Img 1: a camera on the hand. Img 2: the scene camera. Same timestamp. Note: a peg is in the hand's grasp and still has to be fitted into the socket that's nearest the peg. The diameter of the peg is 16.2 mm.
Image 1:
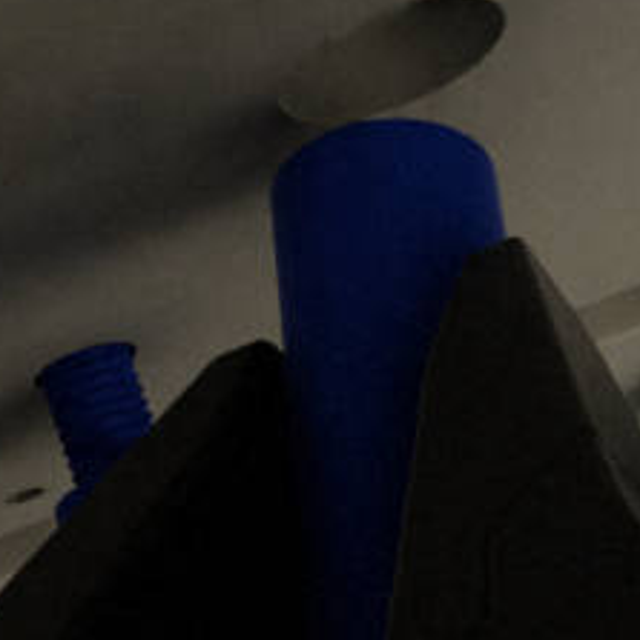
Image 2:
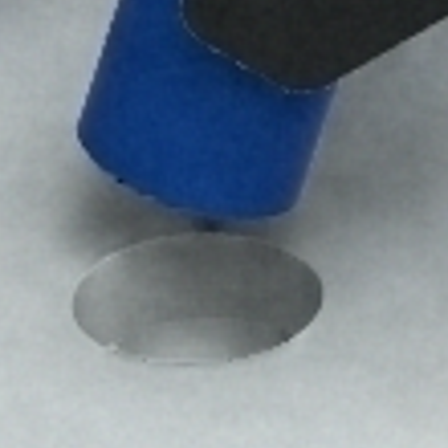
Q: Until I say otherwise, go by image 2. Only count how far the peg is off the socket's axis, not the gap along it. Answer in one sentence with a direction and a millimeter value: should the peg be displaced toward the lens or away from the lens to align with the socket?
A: It should be displaced 4.4 mm toward the lens.

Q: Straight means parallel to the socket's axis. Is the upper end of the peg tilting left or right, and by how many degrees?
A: Right, 20 degrees

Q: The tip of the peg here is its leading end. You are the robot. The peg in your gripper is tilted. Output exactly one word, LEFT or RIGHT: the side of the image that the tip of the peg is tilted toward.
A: LEFT

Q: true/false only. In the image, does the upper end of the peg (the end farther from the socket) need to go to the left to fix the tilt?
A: true

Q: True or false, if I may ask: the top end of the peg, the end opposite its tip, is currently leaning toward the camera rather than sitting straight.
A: False

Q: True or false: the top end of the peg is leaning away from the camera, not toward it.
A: True

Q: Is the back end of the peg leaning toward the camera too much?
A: No
